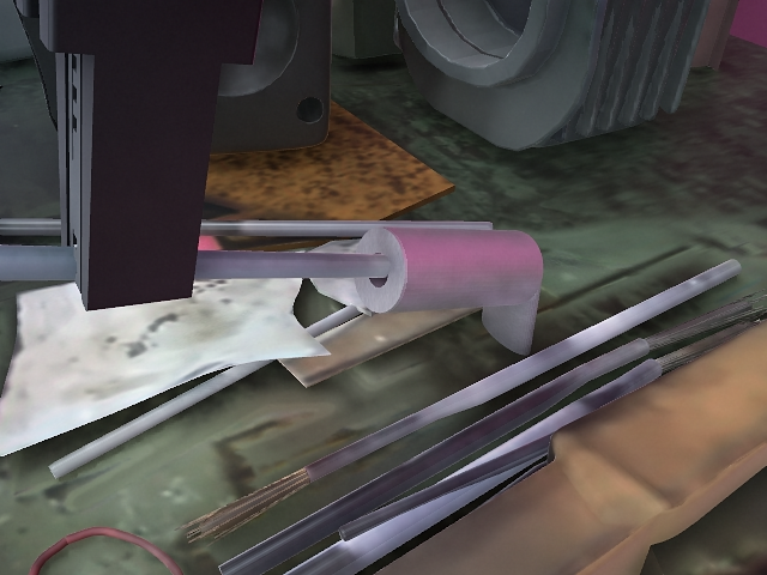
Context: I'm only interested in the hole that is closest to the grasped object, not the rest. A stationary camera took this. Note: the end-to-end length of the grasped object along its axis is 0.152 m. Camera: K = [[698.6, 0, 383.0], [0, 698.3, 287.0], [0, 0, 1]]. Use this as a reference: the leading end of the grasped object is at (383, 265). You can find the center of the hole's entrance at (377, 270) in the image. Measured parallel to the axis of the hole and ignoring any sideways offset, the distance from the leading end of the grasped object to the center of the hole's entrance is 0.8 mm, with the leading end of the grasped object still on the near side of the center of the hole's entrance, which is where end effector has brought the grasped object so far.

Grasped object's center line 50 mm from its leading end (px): (135, 266)
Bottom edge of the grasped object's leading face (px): (383, 277)
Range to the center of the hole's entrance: 14.5 cm
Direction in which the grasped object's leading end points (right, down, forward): [0.79, -0.02, 0.61]
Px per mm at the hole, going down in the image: 4.8
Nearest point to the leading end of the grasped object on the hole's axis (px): (374, 270)
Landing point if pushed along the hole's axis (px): (386, 265)
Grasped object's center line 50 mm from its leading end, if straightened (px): (134, 269)

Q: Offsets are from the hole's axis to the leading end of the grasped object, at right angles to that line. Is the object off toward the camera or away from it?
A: toward

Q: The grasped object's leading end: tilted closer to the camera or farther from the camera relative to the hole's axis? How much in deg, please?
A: Farther, 1 degree

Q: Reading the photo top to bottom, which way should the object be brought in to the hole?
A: Toward the bottom

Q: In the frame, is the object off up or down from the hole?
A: up

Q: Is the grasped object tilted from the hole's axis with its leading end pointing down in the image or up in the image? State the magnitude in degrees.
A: Down, 1 degree
